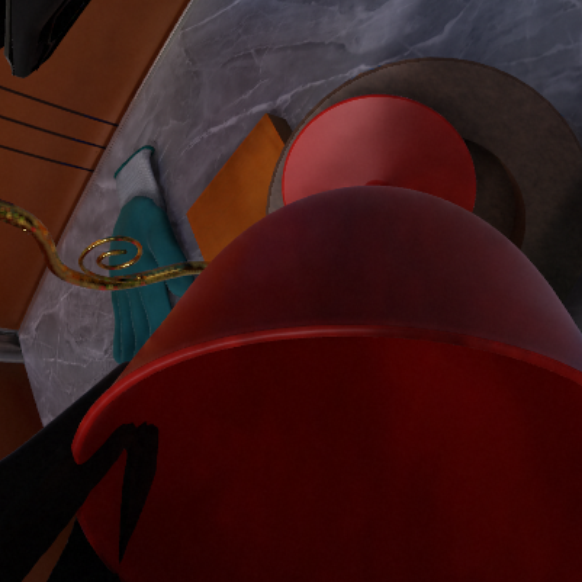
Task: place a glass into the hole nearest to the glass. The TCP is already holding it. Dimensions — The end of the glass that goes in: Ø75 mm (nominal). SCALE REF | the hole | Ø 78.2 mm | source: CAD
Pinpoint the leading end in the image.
[378, 189]
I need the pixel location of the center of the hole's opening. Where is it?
[434, 226]
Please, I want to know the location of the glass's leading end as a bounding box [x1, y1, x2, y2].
[282, 94, 475, 275]
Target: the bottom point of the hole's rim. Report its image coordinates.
[432, 311]
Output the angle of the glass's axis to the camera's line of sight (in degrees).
19°
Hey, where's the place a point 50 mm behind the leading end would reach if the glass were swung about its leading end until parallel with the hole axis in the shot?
[378, 226]
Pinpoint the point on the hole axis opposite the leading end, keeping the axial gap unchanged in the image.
[437, 237]
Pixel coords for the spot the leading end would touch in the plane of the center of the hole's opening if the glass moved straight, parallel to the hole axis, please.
[379, 181]
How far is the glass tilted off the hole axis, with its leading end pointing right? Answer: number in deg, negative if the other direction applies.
0
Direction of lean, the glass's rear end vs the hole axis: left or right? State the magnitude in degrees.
0°
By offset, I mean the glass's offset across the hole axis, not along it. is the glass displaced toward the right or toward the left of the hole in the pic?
toward the left
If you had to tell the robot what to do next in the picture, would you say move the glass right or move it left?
I'd say move it right.
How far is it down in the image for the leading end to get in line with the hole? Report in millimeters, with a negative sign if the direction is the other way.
+19.7
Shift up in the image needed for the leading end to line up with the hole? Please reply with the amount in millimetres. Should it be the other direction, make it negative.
-19.7
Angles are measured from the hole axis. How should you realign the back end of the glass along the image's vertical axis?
Tilt it up
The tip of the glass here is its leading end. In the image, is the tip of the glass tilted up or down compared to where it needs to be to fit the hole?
up
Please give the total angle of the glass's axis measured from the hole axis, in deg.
6°
